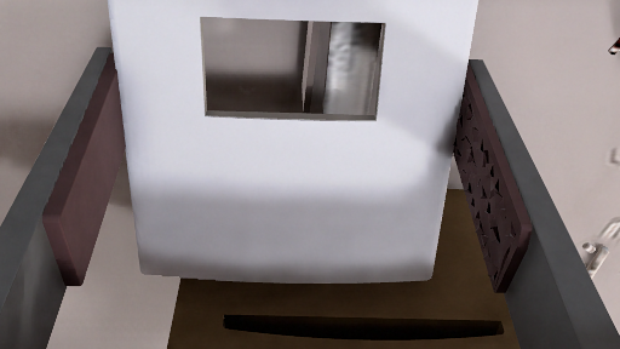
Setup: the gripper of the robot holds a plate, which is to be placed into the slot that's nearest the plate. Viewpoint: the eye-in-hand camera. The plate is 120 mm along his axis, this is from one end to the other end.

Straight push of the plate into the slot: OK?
No. Swing the plate's back end 10° nearer to the camera, pivoting on its leading end. Shift the plate 23.1 mm to the right and 1.9 mm nearer to the camera. Then push it straight in.
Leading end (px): [287, 277]
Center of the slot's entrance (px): [364, 328]
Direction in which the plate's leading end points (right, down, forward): [-0.04, 0.87, 0.48]
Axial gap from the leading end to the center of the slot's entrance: 16.2 mm
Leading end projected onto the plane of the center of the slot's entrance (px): [285, 314]
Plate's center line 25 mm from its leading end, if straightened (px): [289, 210]
